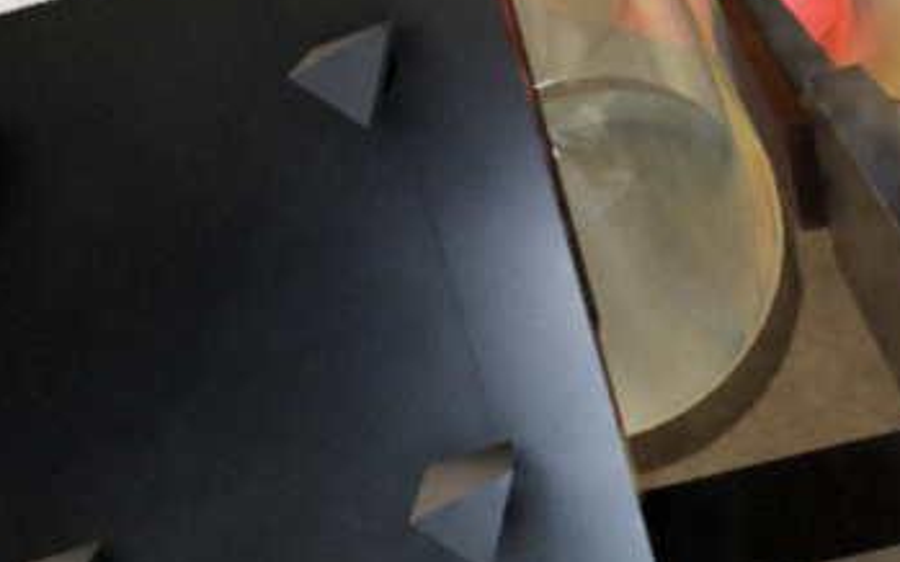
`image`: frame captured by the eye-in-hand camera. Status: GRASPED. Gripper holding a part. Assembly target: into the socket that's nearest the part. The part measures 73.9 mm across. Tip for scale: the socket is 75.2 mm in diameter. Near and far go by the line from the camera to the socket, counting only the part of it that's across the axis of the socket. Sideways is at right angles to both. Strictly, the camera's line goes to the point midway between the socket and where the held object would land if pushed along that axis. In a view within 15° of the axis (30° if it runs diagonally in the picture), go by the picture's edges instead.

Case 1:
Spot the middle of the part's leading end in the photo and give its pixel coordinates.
x=584, y=232
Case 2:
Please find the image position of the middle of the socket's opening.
x=598, y=258
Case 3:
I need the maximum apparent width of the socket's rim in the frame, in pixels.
402
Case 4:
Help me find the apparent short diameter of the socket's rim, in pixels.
379
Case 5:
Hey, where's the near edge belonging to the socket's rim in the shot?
x=686, y=458
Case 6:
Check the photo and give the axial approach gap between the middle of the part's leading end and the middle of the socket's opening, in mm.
3.0
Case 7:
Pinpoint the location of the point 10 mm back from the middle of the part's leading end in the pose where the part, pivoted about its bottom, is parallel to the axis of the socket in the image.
x=574, y=210
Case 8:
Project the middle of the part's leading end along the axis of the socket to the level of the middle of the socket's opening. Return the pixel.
x=586, y=239
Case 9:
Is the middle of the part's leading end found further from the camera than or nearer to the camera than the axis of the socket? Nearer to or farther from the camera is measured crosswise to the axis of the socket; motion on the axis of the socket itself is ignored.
further
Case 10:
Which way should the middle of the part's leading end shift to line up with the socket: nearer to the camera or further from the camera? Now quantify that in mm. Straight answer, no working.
4.6 mm nearer
